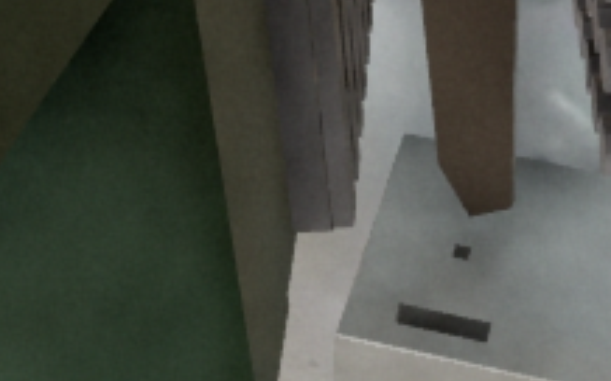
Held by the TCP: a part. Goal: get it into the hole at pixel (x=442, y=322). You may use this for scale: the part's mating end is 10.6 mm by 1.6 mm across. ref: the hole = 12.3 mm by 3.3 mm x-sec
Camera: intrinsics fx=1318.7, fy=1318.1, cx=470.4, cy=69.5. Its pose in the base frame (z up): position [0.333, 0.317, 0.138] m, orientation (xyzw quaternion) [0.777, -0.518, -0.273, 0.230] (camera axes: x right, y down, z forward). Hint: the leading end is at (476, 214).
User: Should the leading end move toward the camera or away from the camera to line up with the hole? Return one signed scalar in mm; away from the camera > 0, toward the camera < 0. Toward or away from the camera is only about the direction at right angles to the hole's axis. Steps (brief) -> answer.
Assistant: Leading end at (476, 214), hole at (442, 322)
Gap along the axis ≈ 2.7 mm
Pushed straight in, it lands at (475, 227)
Its miss has a component of 99.1 px away from the camera
Scale that way ≈ 5.81 px/mm
Offset = 99.1 / 5.81 = 17.1 mm
Answer: -17.1
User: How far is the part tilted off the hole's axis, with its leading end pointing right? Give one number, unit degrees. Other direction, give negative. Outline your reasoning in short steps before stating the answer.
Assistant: Leading end at (476, 214)
30 mm back along its center line: (470, 62)
If it were straight, that would be at (500, 49)
The difference has a component of 27.6 px left
At about 8.23 px/mm, that's 27.6 / 8.23 = 3.4 mm
Its back end leans asin(3.4 / 30) = 7° that way, so its leading end points right
Answer: 7
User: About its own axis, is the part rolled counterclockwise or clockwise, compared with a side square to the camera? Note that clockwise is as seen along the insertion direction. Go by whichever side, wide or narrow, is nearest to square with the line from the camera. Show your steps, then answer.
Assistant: Across its leading end, its midline runs from (467, 211) to (486, 216)
Square to the camera, that would run from (466, 214) to (487, 213)
So it's rolled about 19° clockwise
Answer: Clockwise
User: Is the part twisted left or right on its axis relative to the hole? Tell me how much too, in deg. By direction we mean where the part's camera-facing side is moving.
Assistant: 6° left
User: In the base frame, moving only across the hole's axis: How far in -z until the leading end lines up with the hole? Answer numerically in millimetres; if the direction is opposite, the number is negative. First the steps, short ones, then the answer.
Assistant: Move right ≈ -2.6 mm, along [0.23, -0.97, -0.09]
Move away from the camera ≈ -17.1 mm, along [-0.02, 0.09, -1.00]
z: -2.6 × -0.09 + -17.1 × -1.0 = 17.3 mm
Answer: -17.3
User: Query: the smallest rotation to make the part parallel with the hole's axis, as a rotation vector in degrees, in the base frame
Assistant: [-1, 6, -6]
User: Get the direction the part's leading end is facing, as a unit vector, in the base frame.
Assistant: [-0.94, -0.33, -0.10]
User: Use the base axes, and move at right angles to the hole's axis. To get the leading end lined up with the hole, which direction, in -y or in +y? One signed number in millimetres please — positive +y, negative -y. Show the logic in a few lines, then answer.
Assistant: Move right ≈ -2.6 mm, along [0.23, -0.97, -0.09]
Move away from the camera ≈ -17.1 mm, along [-0.02, 0.09, -1.00]
y: -2.6 × -0.97 + -17.1 × 0.09 = 1.0 mm
Answer: 1.0
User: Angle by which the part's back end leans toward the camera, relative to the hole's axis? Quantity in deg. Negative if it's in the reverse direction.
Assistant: 5
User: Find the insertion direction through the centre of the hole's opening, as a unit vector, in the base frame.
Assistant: [-0.97, -0.23, 0.00]
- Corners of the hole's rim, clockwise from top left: (399, 303), (491, 322), (487, 343), (393, 322)
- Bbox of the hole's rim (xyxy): [393, 303, 491, 343]
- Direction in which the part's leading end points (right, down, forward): [0.03, 0.69, 0.72]
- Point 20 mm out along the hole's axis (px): (455, 219)
